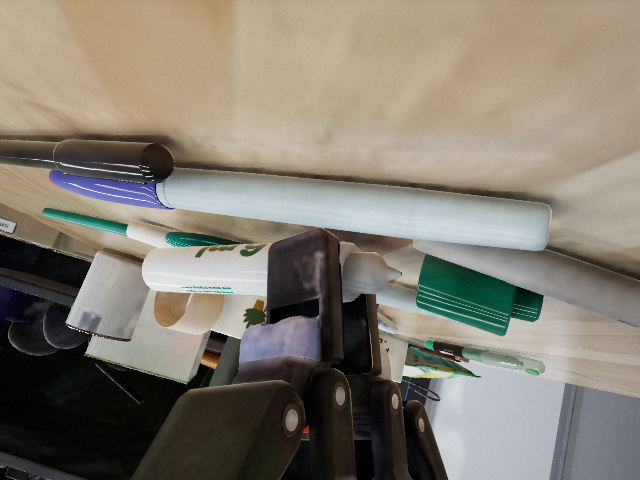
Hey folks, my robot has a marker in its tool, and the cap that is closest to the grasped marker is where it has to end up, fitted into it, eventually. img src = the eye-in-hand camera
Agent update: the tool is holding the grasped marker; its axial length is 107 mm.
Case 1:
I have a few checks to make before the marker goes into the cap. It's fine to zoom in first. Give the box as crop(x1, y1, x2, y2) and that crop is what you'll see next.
crop(320, 210, 470, 360)
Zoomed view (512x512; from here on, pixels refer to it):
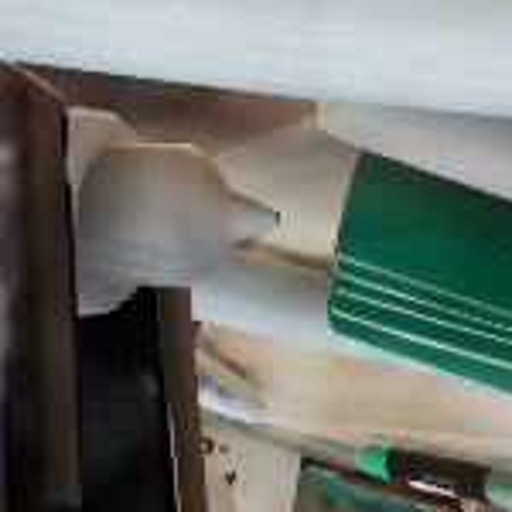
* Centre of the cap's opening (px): [353, 233]
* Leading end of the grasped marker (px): [278, 217]
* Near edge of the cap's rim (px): [339, 230]
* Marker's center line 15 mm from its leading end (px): [114, 215]
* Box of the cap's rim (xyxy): [330, 144, 374, 321]
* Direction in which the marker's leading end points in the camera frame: [0.82, -0.03, -0.57]
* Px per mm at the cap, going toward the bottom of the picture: 12.8
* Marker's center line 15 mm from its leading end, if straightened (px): [101, 180]
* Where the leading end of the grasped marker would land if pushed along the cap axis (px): [353, 234]
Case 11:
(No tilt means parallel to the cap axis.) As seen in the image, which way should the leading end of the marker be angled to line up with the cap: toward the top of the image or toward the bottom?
bottom
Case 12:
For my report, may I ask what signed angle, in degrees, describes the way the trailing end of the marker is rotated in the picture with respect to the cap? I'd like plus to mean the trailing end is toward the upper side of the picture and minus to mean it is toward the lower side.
-10°
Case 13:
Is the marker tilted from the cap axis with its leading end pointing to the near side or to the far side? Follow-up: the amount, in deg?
Near side, 14°
